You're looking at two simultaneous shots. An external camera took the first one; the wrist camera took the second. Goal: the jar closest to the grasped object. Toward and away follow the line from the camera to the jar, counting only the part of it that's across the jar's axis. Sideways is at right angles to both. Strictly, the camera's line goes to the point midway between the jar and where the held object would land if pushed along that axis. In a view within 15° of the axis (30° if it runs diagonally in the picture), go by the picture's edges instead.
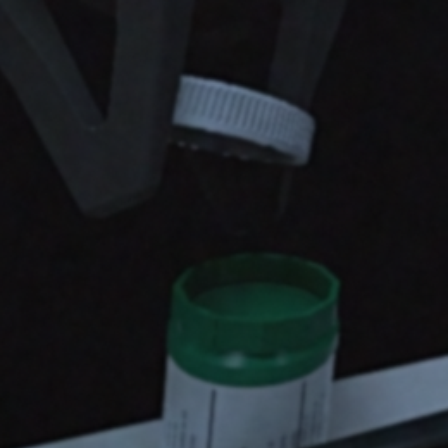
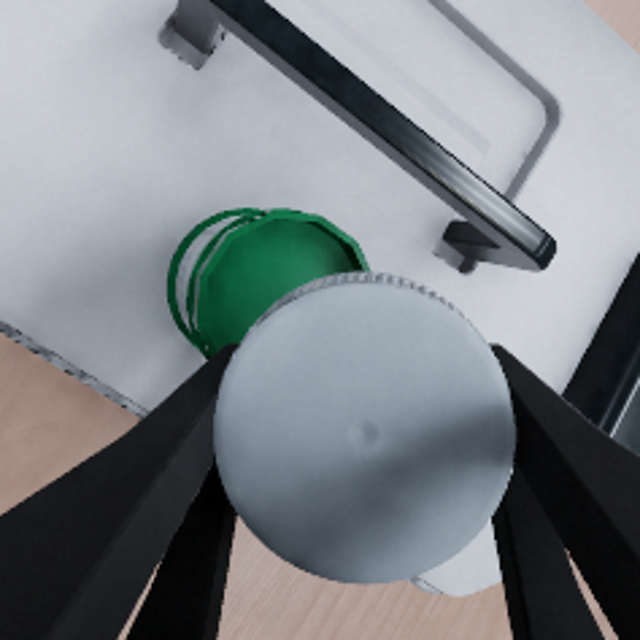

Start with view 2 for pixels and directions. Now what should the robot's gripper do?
Tilt the grasped object's back end 14.1° up in the image and 15.9° away from the camera, pivoting on its leading end. Move the grasped object 9 mm up in the image and 10 mm towards the camera. Then guide it straight on.
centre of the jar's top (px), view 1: (259, 283)
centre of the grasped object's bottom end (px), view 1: (214, 142)
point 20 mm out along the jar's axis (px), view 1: (267, 194)
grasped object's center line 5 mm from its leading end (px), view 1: (220, 120)
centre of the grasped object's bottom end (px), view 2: (363, 411)
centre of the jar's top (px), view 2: (290, 304)
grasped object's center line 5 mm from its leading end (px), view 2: (363, 423)
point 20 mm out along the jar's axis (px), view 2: (321, 317)
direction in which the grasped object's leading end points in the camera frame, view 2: [0.04, -0.01, 1.00]
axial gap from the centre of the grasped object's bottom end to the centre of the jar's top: 30 mm
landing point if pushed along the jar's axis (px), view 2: (309, 371)
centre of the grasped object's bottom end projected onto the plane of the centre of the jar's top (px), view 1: (203, 274)
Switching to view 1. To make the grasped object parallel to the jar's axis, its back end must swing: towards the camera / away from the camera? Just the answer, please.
towards
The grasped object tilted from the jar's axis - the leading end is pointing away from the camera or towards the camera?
towards
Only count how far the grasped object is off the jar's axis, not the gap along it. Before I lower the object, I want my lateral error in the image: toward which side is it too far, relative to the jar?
The left.
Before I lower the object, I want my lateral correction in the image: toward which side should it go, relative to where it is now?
The right.
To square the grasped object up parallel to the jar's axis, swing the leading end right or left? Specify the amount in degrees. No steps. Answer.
right, 9.7°
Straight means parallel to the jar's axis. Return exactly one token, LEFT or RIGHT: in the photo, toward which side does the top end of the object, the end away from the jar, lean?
RIGHT
